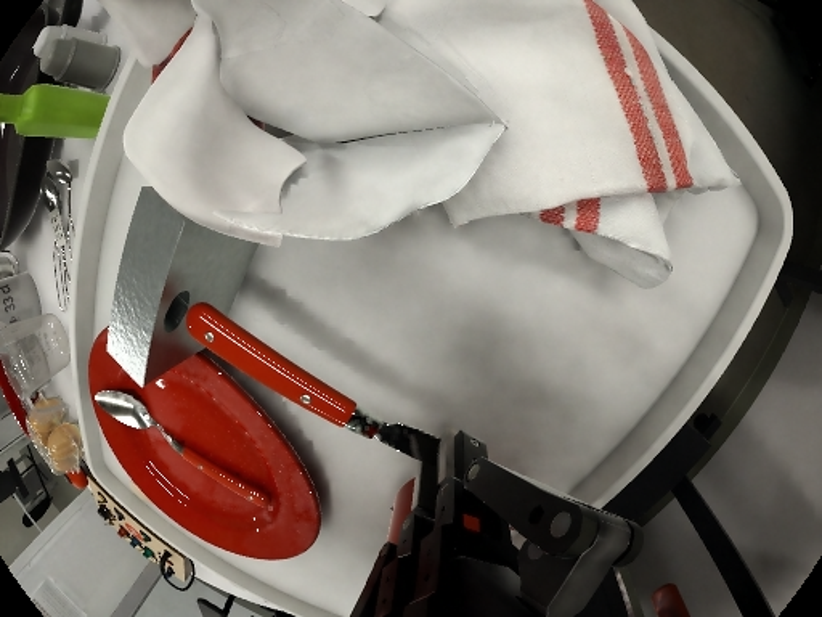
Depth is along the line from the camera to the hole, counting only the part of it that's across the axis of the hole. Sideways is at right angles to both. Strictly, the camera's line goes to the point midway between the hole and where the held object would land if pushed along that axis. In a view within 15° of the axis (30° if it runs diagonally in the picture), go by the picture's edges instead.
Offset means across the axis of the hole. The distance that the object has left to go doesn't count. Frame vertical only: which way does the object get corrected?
Toward the bottom
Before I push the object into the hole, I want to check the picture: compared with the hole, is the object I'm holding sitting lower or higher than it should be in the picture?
higher
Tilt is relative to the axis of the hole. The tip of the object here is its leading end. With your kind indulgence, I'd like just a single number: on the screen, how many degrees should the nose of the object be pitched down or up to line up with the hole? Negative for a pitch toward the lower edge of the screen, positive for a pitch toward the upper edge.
+3°
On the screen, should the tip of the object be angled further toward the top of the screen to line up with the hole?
Yes
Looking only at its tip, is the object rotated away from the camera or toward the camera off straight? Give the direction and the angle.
Toward the camera, 4°
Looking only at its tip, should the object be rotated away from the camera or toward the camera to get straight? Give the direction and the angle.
Away from the camera, 4°
